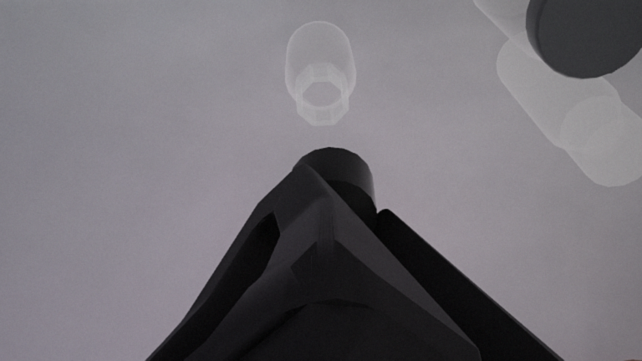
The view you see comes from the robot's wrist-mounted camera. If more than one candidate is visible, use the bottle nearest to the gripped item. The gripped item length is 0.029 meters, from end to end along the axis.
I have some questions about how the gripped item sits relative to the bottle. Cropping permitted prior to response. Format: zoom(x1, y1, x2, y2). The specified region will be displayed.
zoom(240, 80, 450, 290)
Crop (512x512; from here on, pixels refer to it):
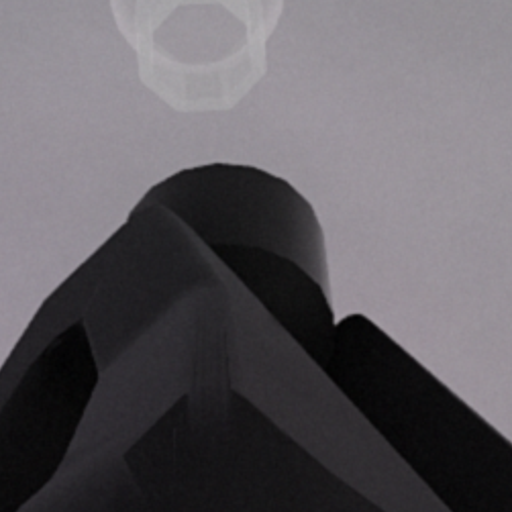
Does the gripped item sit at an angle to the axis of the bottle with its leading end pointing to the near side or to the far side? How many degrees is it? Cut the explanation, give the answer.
Near side, 6 degrees
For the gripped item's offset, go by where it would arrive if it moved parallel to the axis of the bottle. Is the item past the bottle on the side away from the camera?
Yes
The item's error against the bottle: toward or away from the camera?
Away
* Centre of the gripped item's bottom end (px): x=222, y=251
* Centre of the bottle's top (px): x=202, y=52
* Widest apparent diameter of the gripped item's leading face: 205 px
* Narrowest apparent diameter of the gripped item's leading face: 169 px
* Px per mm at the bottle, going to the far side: 9.1
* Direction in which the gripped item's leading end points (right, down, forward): [-0.01, -0.54, 0.84]
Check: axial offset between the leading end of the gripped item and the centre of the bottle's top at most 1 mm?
No
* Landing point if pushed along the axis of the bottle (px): x=212, y=124
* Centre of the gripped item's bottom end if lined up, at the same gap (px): x=210, y=169
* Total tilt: 6 degrees
